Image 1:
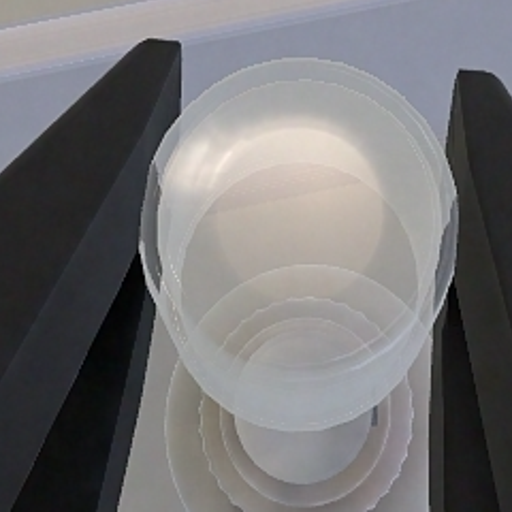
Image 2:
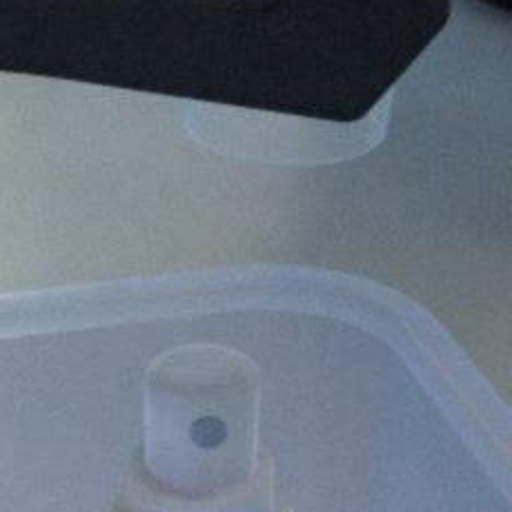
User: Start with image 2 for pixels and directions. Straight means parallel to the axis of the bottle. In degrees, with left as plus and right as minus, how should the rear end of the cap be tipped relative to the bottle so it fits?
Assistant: +4°
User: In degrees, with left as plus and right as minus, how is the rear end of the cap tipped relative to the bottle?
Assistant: -4°
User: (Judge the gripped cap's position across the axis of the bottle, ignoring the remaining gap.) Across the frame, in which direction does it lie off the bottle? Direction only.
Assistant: right
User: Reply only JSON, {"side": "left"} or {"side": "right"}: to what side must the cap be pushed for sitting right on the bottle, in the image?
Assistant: {"side": "left"}
